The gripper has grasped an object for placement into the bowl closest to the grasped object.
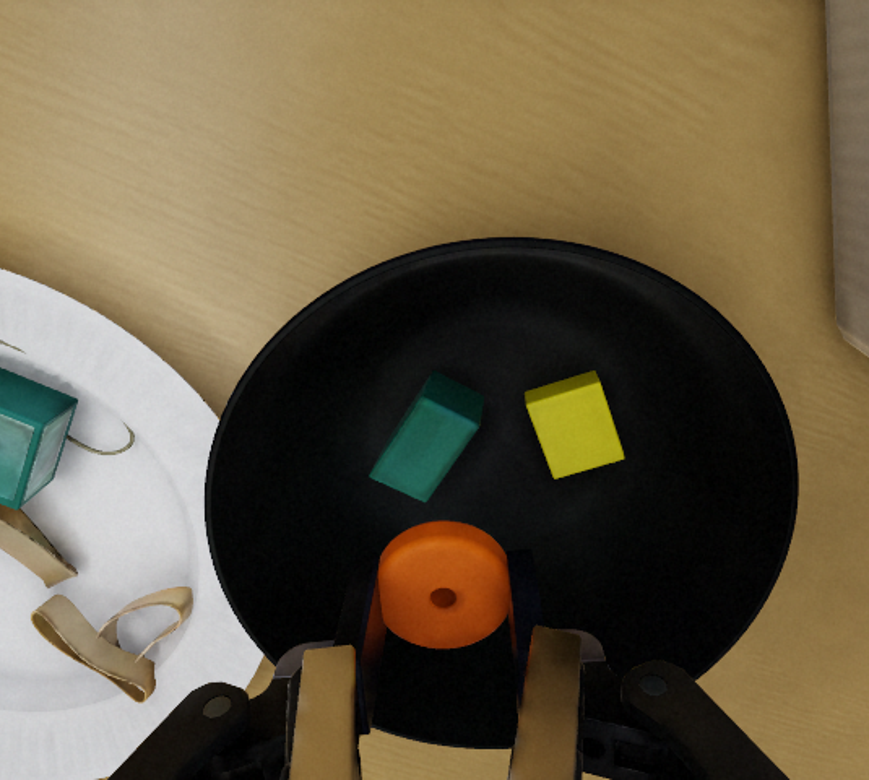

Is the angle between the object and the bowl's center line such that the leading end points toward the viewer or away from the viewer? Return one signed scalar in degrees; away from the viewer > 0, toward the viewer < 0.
-2
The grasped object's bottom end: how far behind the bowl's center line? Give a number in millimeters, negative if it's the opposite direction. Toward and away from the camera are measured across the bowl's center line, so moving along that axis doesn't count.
+0.6
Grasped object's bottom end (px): (443, 573)
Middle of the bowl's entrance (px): (505, 536)
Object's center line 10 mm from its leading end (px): (443, 599)
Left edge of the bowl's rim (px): (216, 553)
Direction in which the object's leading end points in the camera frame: [-0.03, -0.40, 0.92]
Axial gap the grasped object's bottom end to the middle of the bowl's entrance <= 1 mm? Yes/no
No
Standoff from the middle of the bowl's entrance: 14.8 mm
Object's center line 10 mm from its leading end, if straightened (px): (443, 598)
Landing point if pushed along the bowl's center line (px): (444, 541)
